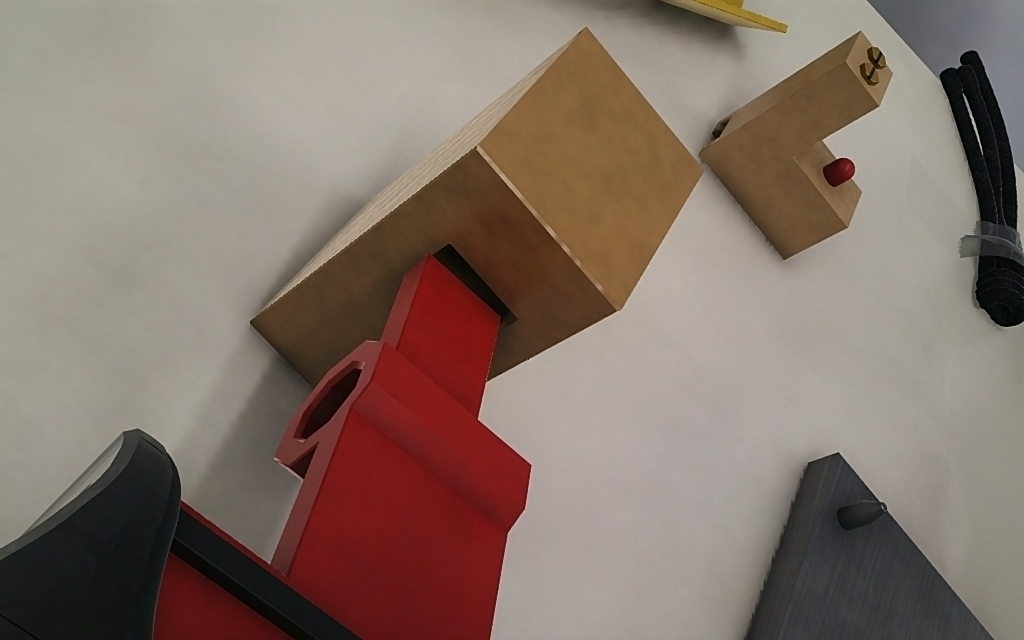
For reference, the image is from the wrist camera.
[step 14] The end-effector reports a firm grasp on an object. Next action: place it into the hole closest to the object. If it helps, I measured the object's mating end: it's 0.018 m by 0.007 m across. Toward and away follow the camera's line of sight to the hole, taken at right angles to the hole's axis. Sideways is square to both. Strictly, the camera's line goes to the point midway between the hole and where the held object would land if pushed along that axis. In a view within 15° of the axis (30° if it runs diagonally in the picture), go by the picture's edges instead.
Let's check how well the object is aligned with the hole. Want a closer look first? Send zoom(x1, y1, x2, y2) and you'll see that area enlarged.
zoom(160, 160, 550, 550)
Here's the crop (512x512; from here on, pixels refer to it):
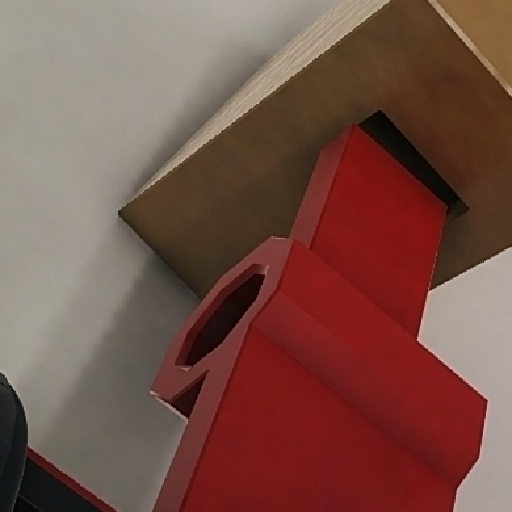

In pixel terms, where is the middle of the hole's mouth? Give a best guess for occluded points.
(408, 171)

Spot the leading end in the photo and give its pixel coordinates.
(385, 178)

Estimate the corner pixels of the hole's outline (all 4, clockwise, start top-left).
(346, 132), (380, 109), (470, 209), (435, 230)

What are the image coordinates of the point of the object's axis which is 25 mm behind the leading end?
(352, 287)

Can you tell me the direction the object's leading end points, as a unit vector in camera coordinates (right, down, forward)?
[0.12, -0.56, 0.82]

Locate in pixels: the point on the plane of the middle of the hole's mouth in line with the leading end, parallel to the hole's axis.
(396, 164)

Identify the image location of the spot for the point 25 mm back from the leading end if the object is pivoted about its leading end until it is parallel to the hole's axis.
(296, 290)

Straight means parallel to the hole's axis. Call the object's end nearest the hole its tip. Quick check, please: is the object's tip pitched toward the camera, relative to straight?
No

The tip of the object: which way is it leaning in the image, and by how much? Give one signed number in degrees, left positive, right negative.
12°

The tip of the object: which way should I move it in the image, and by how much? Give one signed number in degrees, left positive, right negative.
-12°
